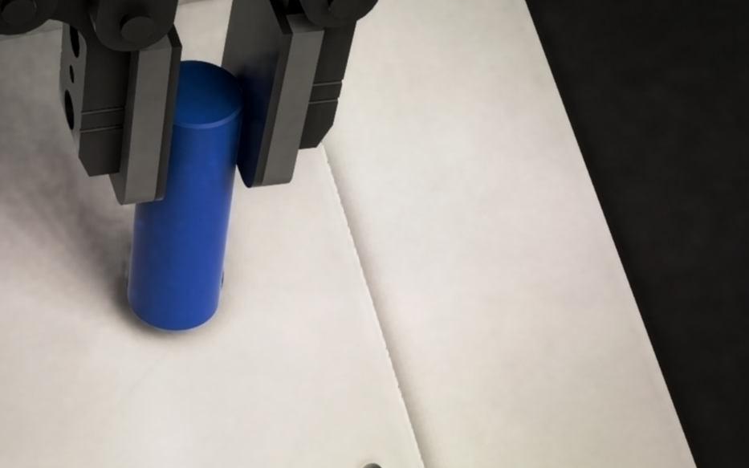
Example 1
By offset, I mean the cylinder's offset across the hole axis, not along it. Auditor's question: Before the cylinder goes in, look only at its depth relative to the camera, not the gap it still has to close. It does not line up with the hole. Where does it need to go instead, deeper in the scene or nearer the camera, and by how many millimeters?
Deeper in the scene, 6.1 mm

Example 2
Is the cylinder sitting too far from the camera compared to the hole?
No

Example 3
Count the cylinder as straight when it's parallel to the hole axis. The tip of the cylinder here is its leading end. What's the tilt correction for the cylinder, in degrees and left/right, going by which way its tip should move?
4° right

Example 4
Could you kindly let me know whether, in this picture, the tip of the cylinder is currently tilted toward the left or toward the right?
The tip is tilted toward the left.

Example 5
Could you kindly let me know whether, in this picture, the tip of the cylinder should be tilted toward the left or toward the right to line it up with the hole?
The tip should be tilted toward the right.

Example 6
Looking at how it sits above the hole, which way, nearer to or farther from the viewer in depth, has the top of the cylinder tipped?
Away from the viewer
